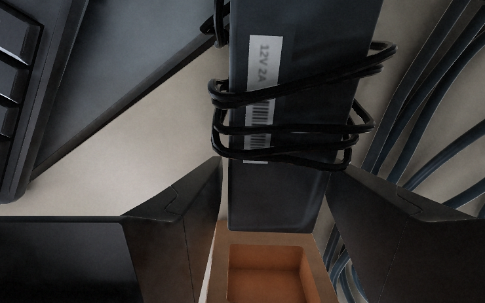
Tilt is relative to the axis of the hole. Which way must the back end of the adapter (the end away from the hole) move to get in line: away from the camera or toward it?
Away from the camera
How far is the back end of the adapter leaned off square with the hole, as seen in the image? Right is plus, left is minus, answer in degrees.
2°
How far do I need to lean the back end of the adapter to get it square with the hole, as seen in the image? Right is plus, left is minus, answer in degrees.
-2°
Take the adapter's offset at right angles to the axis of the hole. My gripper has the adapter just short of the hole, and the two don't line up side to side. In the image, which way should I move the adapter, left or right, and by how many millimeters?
Right, 4.1 mm
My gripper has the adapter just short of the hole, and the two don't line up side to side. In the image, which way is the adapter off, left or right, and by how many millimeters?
Left, 4.1 mm
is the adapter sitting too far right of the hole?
no
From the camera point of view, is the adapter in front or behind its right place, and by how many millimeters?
Behind, 10.5 mm
